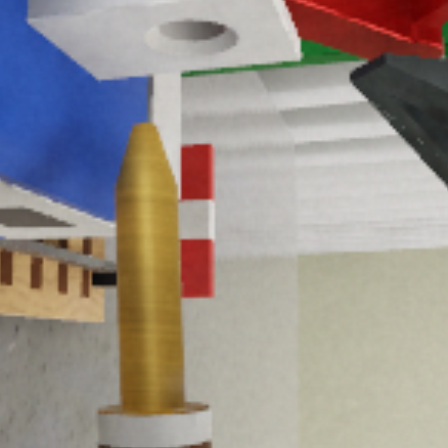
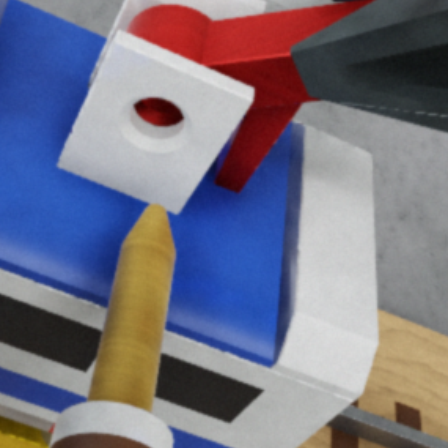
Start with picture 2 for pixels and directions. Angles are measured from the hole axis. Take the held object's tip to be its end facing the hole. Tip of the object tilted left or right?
Left

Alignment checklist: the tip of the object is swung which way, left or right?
left

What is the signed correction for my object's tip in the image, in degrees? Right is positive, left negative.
2°

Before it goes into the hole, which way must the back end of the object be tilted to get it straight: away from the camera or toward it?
The back end must be tilted 3° away from the camera.

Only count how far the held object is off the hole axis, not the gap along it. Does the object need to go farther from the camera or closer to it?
Closer to the camera, by 8.5 mm.

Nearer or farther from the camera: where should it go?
nearer

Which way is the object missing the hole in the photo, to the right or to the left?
It's missing it to the right.

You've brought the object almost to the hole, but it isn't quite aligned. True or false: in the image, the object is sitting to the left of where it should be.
False

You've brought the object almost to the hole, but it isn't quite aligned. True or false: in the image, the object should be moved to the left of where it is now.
True
